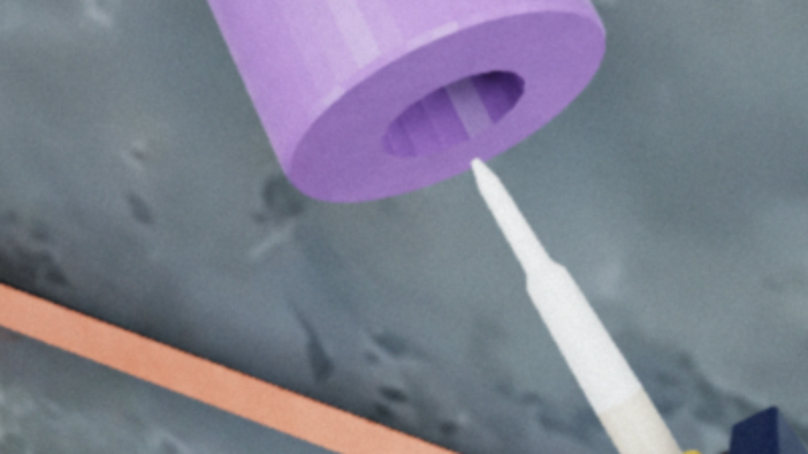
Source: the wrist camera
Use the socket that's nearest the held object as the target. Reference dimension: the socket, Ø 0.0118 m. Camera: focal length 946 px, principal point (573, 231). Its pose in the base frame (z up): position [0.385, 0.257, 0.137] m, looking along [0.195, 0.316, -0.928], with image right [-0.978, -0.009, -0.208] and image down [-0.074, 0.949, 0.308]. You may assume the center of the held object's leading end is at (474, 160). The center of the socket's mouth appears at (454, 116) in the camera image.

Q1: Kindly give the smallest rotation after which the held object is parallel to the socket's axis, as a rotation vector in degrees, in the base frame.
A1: [9, 7, 0]
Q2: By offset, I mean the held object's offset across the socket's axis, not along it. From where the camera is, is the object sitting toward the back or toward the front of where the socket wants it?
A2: front
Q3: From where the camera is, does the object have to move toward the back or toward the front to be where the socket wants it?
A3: back
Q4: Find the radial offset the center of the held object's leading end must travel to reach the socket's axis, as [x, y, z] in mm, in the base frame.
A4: [0.3, 1.6, -2.7]
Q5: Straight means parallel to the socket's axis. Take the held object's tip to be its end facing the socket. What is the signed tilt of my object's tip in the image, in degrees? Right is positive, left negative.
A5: -5°
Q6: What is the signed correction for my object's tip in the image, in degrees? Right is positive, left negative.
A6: 5°
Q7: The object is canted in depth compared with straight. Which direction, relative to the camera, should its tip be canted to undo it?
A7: Away from the camera
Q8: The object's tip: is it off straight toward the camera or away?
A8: Toward, by 11°.
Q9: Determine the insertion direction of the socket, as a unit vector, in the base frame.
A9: [0.54, -0.75, -0.37]
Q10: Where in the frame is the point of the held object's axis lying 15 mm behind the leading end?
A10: (582, 339)
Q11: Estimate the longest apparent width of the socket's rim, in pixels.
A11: 155 px
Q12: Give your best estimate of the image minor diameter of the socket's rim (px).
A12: 58 px
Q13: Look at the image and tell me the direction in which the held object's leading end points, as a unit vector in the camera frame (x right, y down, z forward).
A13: [-0.52, -0.86, 0.03]
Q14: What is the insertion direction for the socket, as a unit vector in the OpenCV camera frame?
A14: [-0.45, -0.87, 0.22]
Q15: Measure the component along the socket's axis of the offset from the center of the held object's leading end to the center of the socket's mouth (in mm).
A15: 5.0 mm
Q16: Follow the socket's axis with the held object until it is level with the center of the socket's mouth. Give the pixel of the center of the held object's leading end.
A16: (445, 102)
